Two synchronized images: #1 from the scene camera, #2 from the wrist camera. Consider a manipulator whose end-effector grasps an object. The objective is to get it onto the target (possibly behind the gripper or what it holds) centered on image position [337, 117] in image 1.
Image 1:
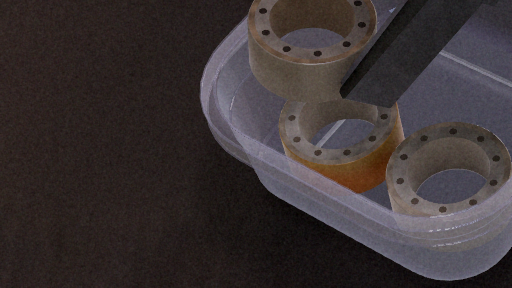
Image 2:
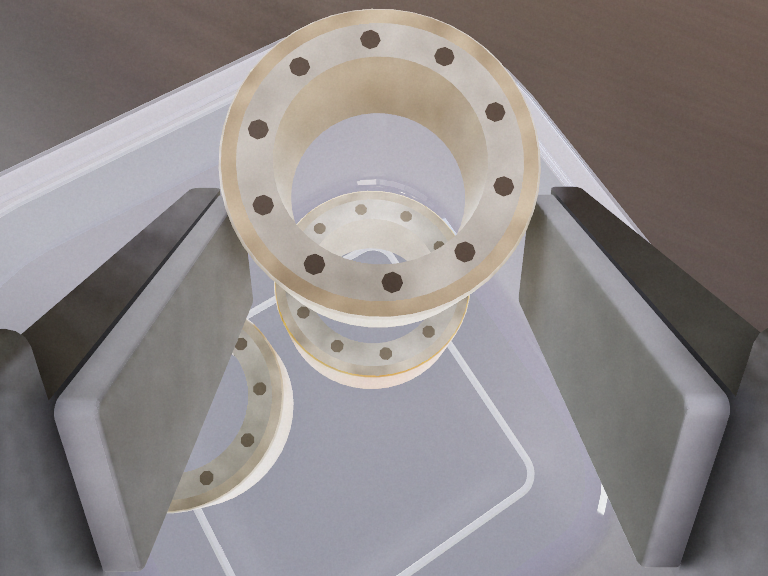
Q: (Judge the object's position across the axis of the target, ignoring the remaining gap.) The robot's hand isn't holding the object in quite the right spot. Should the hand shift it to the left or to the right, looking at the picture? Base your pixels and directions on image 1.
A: It should shift it to the right.
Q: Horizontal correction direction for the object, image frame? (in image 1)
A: right
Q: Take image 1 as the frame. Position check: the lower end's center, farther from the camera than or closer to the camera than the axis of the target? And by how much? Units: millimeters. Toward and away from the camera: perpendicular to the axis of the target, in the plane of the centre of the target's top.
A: 0 mm
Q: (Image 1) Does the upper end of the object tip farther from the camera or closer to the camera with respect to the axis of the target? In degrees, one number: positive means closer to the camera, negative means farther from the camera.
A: -1
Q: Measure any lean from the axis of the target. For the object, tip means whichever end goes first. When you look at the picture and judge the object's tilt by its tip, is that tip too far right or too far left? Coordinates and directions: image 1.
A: The tip is too far left.
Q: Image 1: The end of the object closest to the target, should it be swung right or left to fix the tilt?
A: It should be swung right.
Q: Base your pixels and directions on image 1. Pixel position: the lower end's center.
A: (312, 57)
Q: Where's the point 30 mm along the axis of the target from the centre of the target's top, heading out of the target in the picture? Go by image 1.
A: (322, 59)
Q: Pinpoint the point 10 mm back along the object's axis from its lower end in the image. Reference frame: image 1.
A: (312, 35)
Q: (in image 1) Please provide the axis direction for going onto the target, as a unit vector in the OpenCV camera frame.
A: [0.20, 0.62, 0.76]
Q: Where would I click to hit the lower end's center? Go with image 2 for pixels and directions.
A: (378, 196)
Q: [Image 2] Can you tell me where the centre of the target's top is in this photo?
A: (372, 278)
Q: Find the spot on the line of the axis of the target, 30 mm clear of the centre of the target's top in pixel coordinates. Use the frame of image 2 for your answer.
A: (376, 219)
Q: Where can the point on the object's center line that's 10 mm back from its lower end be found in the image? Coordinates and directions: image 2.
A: (379, 176)
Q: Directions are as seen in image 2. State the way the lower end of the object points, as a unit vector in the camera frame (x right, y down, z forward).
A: [-0.03, 0.12, 0.99]
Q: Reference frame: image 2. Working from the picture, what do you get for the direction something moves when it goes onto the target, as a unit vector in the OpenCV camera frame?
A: [-0.04, 0.30, 0.95]
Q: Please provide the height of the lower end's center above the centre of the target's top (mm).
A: 32
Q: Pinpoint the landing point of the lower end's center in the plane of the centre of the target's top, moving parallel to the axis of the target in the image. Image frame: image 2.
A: (373, 265)
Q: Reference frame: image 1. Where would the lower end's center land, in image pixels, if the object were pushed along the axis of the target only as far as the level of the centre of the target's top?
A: (329, 120)
